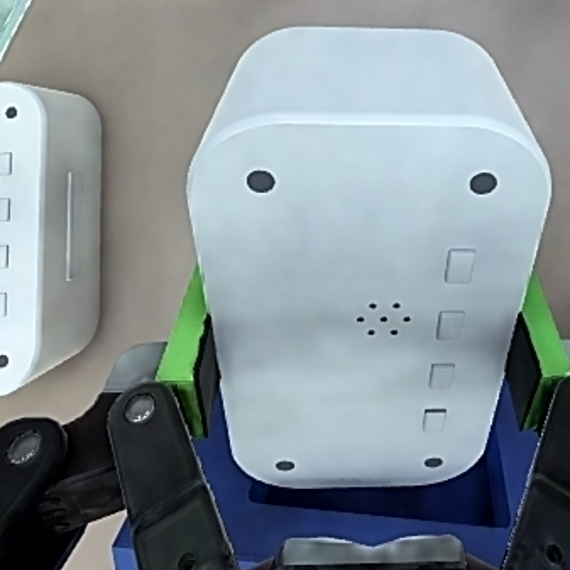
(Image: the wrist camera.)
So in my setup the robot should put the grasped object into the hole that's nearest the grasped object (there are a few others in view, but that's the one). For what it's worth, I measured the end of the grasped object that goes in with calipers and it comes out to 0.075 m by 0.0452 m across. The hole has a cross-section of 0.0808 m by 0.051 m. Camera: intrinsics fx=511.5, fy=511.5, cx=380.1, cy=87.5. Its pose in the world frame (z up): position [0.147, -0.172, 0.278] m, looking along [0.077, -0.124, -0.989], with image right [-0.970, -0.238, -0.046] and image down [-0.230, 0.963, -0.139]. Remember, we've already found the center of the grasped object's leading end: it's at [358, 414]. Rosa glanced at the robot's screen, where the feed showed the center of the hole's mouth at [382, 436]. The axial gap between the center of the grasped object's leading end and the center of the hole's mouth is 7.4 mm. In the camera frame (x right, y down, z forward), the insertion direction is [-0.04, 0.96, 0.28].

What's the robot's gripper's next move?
Tilt the grasped object's back end 12° away from the camera, pivoting on its leading end. Roll it 7° clockwise, as seen from its back end. Shift the grasped object 9 mm right. Then push it straight in.
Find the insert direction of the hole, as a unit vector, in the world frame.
[-0.16, 0.90, -0.41]
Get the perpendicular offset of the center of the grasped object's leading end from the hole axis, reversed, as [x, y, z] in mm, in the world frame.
[-8.9, -1.0, 1.4]
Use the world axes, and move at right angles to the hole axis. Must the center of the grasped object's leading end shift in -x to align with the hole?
yes
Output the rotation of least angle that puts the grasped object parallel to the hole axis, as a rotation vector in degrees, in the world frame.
[12, 3, 1]
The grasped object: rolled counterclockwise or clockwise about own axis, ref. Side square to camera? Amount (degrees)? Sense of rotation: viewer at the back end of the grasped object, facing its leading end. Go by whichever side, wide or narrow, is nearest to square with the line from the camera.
counterclockwise, 3°
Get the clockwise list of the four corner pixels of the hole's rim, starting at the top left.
[286, 368], [489, 386], [512, 529], [245, 502]
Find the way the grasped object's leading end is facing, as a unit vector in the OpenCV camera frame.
[-0.04, 0.88, 0.48]
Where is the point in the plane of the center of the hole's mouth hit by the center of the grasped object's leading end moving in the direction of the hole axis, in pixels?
[358, 430]
